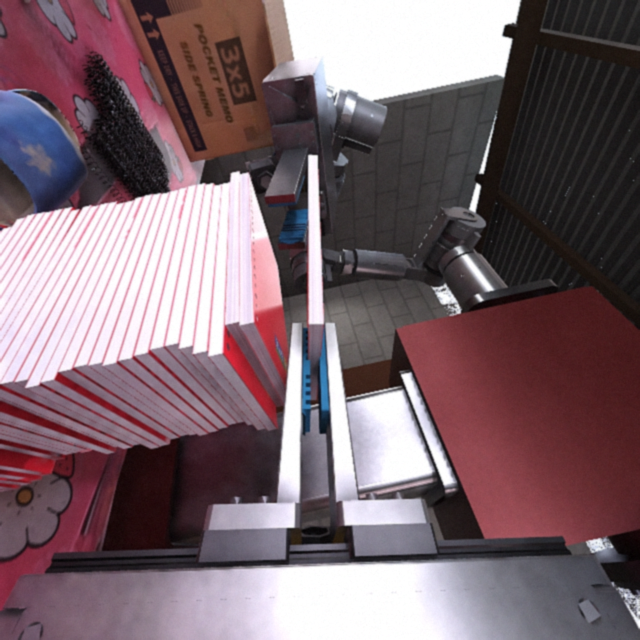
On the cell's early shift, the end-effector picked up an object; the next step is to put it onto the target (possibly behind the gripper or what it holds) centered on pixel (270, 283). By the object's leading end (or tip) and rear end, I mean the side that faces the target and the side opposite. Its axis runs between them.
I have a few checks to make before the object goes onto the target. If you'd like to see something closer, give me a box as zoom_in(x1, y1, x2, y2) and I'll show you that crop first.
zoom_in(150, 110, 520, 480)
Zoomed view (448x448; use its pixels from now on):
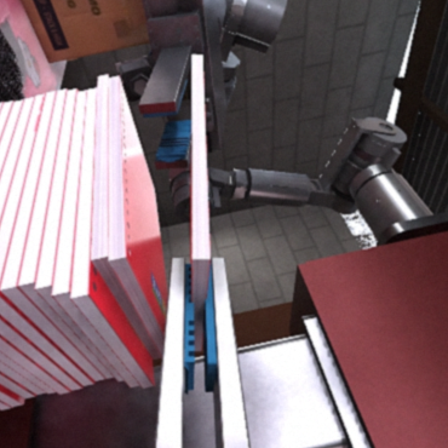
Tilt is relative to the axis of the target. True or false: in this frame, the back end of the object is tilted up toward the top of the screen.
False
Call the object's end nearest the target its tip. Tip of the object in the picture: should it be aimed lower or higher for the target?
lower
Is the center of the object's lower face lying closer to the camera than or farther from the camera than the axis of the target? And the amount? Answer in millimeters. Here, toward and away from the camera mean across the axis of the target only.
Can't tell exactly from this view: somewhere between 8 mm closer and 13 mm farther. A closer look or another angle would help.
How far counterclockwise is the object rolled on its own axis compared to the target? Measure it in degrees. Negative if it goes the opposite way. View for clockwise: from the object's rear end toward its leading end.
+5
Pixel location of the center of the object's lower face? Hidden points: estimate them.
(191, 199)
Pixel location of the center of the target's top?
(146, 210)
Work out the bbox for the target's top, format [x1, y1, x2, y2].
[119, 74, 176, 361]
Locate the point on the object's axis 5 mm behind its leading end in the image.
(201, 199)
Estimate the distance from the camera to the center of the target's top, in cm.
18.6 cm
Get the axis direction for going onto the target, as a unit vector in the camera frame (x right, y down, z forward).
[-0.98, 0.21, -0.01]
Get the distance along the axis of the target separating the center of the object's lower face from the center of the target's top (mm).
23
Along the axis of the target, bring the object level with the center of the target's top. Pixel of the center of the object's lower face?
(145, 208)
